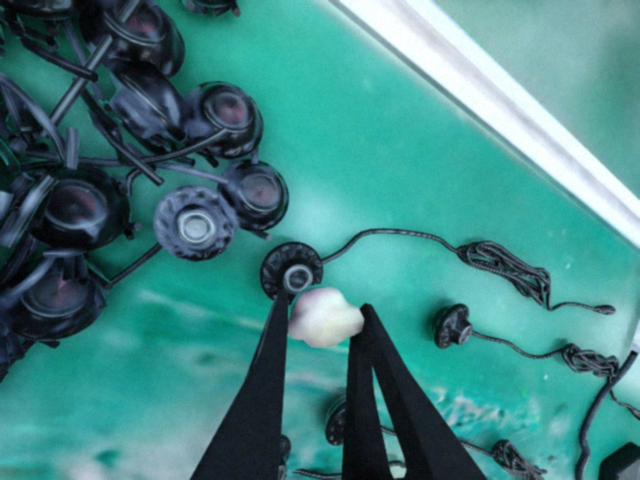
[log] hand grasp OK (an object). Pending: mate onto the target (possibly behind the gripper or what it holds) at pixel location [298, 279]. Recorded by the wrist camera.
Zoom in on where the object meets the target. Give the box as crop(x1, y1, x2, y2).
crop(250, 240, 370, 360)
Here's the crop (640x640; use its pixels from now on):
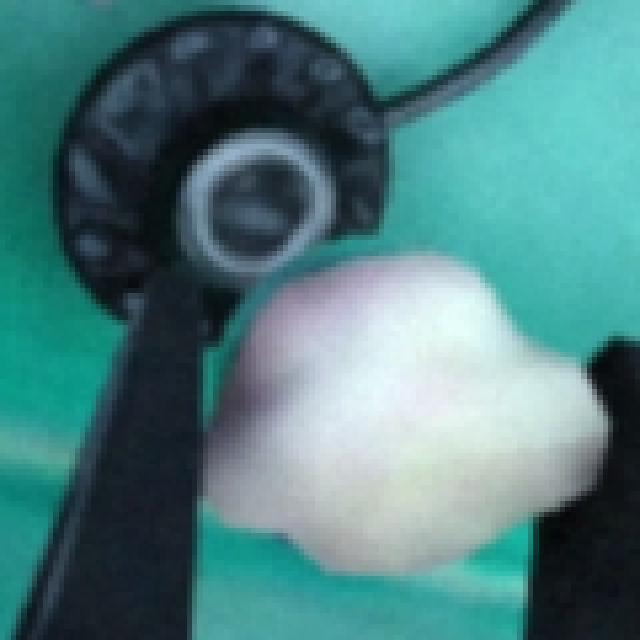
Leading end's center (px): [364, 376]
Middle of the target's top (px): [258, 211]
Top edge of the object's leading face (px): [365, 234]
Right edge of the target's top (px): [338, 201]
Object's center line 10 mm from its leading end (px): [385, 435]
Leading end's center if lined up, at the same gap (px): [423, 375]
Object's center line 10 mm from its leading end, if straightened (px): [410, 426]
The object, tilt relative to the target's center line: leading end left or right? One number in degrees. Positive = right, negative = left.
+12
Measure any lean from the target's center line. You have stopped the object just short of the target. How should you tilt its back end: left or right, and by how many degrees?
Right, 12°
